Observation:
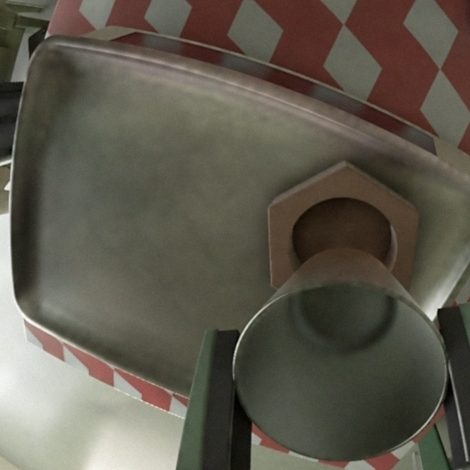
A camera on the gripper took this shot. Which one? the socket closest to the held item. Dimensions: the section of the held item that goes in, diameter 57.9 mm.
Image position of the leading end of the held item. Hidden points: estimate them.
(343, 300)
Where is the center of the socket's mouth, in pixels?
(342, 250)
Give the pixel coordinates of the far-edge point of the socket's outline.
(344, 299)
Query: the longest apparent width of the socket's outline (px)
109 px
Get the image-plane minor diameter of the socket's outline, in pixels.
101 px
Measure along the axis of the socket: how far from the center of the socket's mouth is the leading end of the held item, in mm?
25 mm
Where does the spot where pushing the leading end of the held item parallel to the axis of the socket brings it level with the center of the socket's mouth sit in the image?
(342, 278)
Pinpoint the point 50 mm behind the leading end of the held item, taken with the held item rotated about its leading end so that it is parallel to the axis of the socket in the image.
(345, 364)
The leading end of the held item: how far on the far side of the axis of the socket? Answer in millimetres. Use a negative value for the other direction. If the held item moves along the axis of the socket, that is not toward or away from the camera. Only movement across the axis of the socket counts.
17
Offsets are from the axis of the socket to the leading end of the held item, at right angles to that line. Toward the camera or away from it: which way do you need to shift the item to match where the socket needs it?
Toward
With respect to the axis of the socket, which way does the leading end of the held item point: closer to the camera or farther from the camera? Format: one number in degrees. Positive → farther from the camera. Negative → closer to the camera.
9
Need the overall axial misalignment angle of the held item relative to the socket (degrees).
9°
